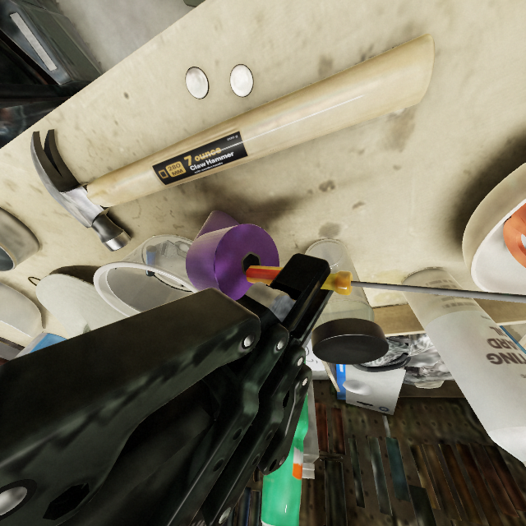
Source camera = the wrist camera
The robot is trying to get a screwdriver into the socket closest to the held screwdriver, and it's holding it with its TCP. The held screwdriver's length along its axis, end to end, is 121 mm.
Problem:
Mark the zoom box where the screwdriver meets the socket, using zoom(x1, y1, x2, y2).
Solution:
zoom(200, 230, 300, 330)
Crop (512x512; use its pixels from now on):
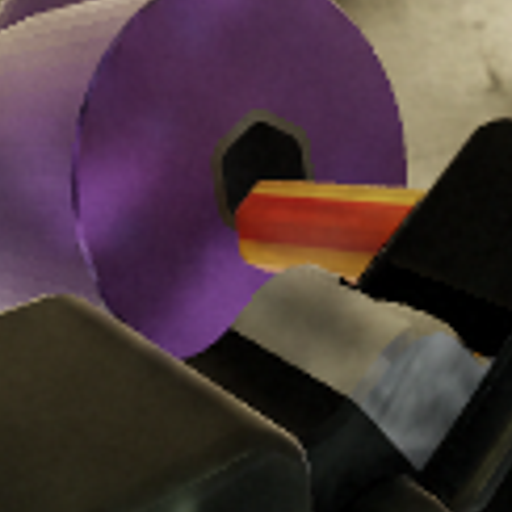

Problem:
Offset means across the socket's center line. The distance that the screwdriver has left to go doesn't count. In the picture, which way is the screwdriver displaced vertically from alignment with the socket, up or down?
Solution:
Down

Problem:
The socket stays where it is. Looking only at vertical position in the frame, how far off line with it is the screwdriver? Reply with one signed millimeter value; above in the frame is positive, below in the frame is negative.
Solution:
-6.5 mm

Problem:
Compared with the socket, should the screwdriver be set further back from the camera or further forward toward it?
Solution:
Further back

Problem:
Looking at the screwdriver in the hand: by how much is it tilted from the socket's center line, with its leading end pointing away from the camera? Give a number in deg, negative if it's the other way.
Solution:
-14

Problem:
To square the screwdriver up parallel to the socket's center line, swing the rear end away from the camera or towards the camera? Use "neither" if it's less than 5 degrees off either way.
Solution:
towards
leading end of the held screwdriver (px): (259, 225)
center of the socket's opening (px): (265, 175)
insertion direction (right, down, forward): [-0.66, -0.01, 0.75]
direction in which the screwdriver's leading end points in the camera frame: [-0.81, -0.04, 0.58]
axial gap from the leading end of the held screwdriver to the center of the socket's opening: 1.8 mm
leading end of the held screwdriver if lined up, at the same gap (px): (274, 176)
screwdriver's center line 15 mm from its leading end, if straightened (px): (337, 232)
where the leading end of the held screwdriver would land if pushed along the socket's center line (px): (251, 224)
